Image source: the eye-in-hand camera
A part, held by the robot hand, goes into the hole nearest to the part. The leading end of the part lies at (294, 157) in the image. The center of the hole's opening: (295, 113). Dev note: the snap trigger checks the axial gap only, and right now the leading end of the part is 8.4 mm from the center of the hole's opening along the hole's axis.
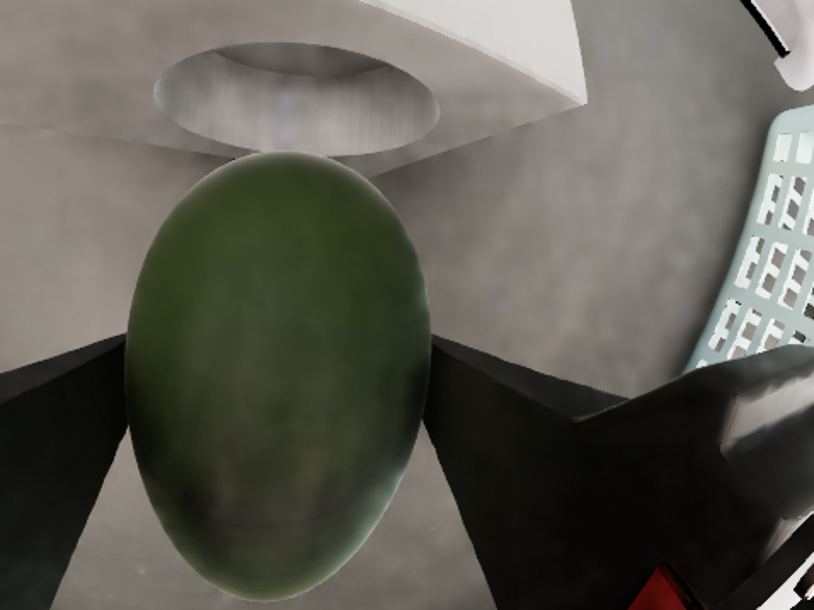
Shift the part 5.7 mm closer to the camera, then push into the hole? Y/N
Yes. It's already straight, so go ahead.
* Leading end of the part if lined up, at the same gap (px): (293, 149)
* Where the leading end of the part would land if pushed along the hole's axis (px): (296, 123)
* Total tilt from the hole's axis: 1°
